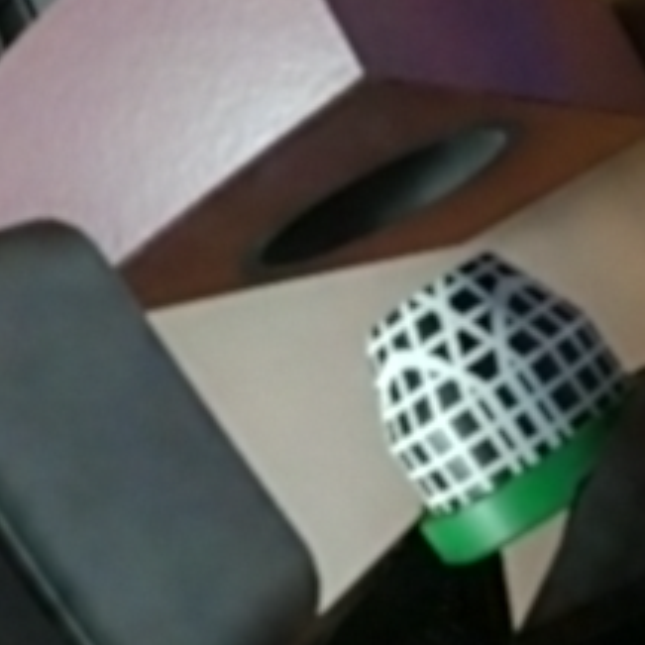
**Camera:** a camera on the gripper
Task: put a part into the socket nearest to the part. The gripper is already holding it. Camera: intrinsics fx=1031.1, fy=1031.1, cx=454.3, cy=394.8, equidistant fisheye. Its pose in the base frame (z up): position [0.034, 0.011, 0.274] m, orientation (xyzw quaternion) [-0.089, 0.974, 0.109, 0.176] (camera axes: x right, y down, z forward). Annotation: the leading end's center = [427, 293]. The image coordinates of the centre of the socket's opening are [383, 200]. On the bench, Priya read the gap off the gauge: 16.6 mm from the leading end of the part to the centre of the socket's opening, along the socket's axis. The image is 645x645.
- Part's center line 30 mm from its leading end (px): [533, 445]
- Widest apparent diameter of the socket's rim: 273 px
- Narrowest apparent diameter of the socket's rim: 56 px
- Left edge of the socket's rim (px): [262, 264]
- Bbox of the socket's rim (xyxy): [258, 130, 504, 266]
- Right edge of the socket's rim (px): [504, 138]
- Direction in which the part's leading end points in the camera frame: [-0.57, -0.82, -0.02]
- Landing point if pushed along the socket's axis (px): [381, 204]
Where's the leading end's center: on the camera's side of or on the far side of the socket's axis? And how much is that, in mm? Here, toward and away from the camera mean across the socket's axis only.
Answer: Can't tell exactly from this view: somewhere between 2.0 mm to the camera's side and 9.0 mm to the far side. I'd look again from closer, or from another side.
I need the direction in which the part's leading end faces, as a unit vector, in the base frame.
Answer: [0.69, -0.72, 0.08]
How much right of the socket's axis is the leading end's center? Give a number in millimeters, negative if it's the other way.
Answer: -0.5
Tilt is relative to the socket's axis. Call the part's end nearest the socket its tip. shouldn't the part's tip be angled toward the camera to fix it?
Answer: no
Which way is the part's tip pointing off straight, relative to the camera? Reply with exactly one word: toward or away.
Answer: toward
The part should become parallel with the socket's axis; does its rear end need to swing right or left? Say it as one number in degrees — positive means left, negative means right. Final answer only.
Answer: 8
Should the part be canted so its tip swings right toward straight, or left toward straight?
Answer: Right
